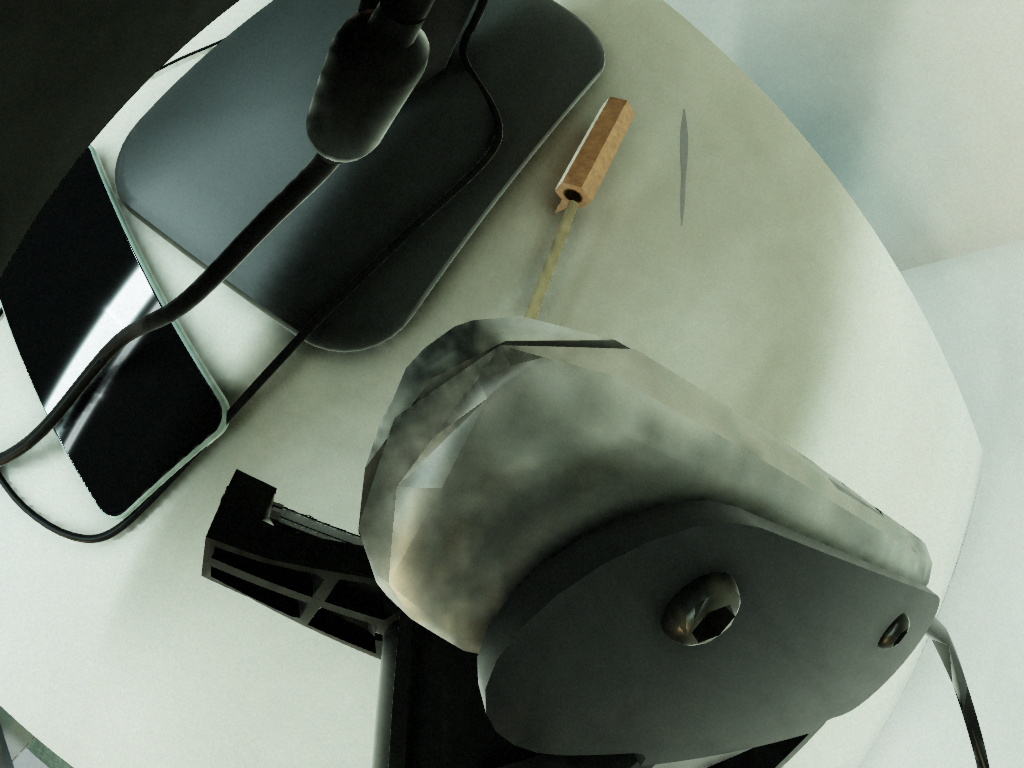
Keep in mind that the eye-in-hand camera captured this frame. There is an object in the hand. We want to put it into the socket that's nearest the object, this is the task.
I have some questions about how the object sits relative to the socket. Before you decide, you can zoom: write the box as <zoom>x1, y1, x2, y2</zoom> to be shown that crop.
<zoom>530, 180, 630, 280</zoom>
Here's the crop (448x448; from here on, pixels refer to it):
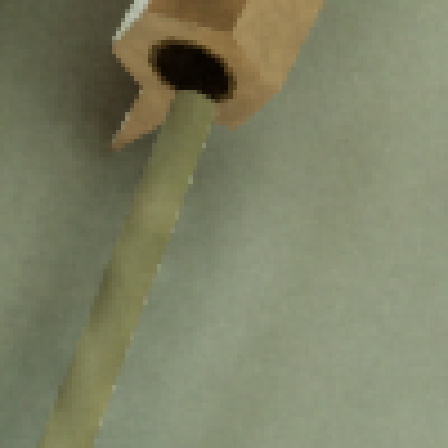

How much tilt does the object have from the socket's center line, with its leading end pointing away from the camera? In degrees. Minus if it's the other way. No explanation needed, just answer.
-5

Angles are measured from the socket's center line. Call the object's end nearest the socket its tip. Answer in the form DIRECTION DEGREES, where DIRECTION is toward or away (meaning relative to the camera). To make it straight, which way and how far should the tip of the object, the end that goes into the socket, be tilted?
away 5

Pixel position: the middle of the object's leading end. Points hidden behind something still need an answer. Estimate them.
x=195, y=102

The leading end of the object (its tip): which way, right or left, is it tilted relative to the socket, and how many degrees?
Left, 6°

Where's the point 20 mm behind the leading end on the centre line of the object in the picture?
x=127, y=281

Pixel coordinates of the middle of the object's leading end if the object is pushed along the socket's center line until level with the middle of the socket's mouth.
x=206, y=82

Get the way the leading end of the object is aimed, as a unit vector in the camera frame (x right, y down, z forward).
[0.35, -0.93, 0.11]

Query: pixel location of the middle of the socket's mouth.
x=192, y=71

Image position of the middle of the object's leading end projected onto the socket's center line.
x=181, y=92

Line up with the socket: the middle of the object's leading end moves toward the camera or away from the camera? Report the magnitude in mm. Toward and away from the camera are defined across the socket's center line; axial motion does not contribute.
1 mm toward

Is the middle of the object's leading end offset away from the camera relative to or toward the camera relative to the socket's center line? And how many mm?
1 mm away

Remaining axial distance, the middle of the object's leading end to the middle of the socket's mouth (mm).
3 mm
